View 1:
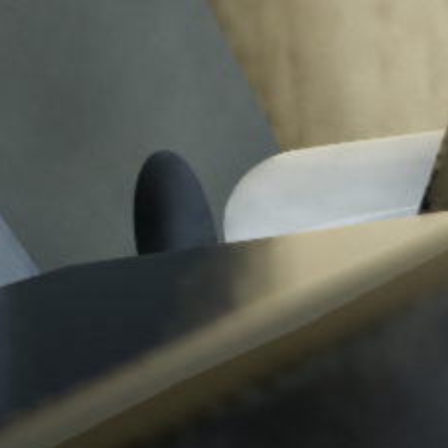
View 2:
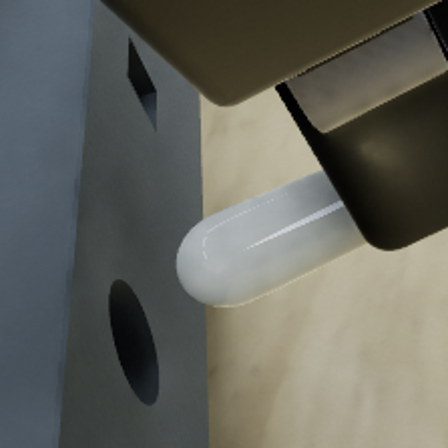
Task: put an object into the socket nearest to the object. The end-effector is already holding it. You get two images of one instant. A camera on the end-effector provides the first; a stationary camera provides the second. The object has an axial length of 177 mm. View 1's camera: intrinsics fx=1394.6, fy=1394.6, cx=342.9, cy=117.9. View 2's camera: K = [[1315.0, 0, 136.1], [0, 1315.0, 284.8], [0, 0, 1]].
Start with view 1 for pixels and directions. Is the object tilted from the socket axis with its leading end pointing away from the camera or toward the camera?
away
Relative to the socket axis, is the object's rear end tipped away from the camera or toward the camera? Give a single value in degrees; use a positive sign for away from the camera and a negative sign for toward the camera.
-8
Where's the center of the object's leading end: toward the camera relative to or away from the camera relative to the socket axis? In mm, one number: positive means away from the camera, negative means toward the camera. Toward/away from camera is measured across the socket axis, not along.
-6.5
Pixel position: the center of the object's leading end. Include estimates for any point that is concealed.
[234, 234]
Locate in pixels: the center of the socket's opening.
[178, 240]
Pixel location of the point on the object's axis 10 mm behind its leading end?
[326, 219]
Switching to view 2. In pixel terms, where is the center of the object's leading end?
[180, 280]
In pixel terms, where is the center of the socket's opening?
[134, 341]
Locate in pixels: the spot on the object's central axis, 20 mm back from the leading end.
[311, 220]
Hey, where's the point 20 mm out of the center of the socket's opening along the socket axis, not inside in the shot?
[269, 303]
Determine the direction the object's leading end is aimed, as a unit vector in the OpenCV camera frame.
[-0.87, 0.40, 0.28]
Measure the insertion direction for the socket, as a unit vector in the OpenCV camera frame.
[-0.92, 0.27, 0.28]
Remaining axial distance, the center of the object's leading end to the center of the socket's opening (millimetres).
8.9 mm
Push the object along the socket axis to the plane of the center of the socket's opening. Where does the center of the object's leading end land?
[121, 297]
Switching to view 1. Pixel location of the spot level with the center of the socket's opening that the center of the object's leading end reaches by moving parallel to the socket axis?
[149, 247]
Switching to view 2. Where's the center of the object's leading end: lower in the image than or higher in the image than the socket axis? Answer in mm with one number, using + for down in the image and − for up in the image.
-6.5
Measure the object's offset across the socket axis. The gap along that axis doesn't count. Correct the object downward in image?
Yes
